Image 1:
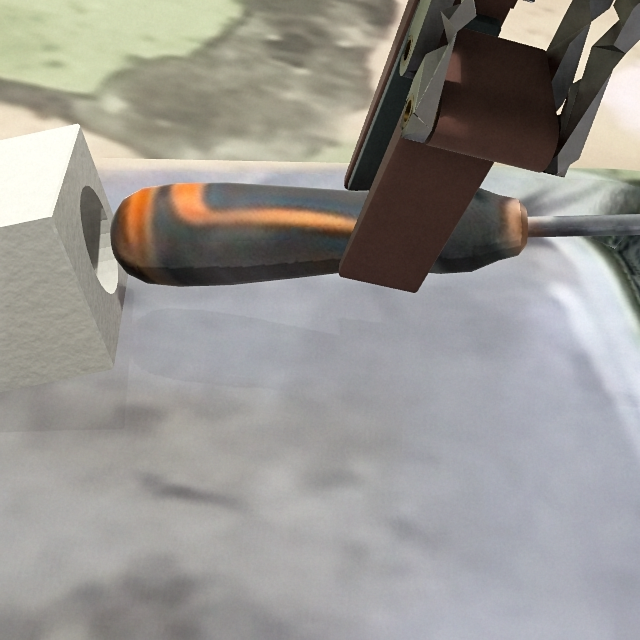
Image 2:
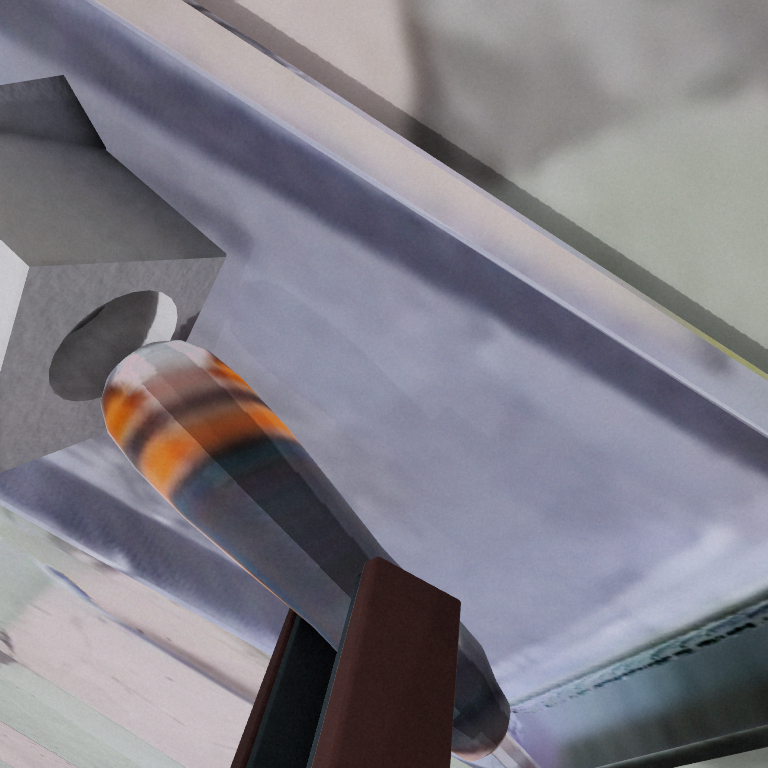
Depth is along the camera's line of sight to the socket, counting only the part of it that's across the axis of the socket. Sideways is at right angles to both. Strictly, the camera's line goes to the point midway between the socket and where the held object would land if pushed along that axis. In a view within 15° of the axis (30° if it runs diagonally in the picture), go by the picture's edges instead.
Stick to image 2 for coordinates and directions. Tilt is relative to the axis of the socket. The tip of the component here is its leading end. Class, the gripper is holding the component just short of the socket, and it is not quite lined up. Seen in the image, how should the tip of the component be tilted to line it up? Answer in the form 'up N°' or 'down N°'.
down 3°
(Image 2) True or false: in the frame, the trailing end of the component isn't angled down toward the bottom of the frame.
False
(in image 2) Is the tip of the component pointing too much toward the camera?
Yes
